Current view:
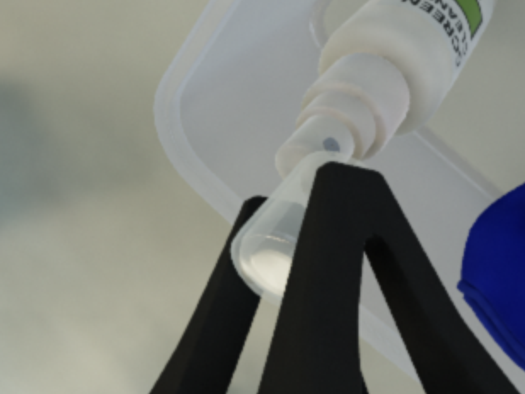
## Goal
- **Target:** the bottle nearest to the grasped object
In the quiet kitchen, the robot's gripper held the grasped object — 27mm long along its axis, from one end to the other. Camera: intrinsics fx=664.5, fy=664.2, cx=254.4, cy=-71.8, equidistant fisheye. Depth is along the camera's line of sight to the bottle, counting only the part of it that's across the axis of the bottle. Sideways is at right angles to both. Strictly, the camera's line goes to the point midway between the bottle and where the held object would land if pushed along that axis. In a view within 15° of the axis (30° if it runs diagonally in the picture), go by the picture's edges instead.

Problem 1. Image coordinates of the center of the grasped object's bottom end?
(342, 190)
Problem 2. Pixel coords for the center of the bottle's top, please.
(300, 170)
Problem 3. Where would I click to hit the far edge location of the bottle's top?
(287, 187)
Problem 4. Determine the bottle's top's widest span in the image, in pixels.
61
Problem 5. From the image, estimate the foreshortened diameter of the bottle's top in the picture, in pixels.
43
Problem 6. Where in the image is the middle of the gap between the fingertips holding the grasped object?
(310, 184)
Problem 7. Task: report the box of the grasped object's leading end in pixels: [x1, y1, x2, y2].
[297, 149, 389, 229]
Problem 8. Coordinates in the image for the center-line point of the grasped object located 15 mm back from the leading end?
(308, 235)
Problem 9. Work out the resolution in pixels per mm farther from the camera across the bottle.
3.3
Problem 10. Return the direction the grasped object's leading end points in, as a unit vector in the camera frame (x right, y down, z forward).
[0.53, -0.30, 0.79]
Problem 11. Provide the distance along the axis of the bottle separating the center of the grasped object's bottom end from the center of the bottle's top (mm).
2.4
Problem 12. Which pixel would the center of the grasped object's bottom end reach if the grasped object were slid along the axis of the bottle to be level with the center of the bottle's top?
(346, 184)
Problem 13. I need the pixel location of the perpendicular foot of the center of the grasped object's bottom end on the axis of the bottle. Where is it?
(295, 176)
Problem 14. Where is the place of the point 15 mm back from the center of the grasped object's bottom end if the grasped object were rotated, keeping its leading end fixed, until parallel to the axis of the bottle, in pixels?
(309, 232)
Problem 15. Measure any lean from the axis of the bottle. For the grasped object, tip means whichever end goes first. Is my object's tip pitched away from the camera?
No.
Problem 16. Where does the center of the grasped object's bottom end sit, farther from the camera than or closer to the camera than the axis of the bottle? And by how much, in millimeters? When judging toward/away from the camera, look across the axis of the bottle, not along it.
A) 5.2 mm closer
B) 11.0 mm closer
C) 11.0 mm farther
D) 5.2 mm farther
A
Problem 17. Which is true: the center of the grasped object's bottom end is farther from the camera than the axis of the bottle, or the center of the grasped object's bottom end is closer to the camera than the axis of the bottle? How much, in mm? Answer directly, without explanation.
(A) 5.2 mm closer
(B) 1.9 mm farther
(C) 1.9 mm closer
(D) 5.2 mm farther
A
